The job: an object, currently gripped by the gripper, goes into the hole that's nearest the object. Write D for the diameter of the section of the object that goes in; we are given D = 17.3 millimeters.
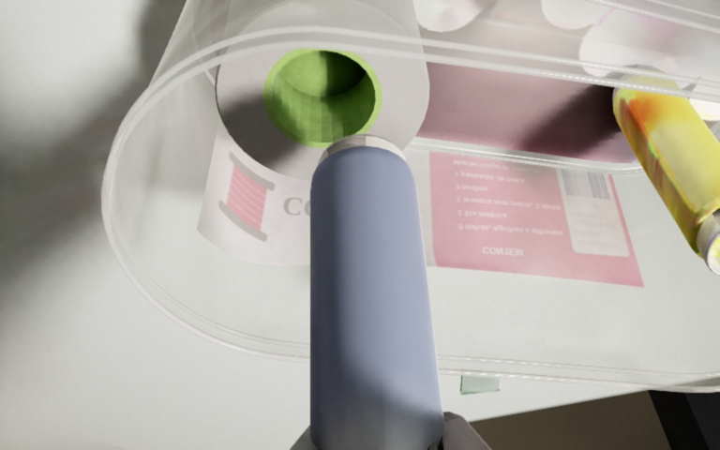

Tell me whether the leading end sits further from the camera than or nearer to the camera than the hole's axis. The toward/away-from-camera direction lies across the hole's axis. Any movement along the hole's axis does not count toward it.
nearer
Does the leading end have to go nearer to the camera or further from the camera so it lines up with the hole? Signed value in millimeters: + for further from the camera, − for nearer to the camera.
2.7
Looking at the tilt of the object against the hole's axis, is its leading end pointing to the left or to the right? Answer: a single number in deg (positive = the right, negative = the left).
-1
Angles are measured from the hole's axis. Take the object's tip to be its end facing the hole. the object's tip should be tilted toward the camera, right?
no
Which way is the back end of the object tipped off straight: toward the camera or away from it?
The back end is tipped away from the camera.
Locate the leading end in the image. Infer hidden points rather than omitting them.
(362, 165)
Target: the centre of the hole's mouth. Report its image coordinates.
(323, 98)
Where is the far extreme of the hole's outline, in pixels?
(325, 143)
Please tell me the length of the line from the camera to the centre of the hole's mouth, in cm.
14.7 cm
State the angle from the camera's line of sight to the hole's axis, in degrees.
32
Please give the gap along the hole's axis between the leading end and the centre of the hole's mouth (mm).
25.4
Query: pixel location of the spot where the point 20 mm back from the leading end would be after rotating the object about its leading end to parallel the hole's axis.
(367, 249)
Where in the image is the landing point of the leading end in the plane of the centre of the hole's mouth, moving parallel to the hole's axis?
(356, 85)
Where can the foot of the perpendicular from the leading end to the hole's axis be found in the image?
(323, 180)
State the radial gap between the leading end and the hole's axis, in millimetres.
7.0
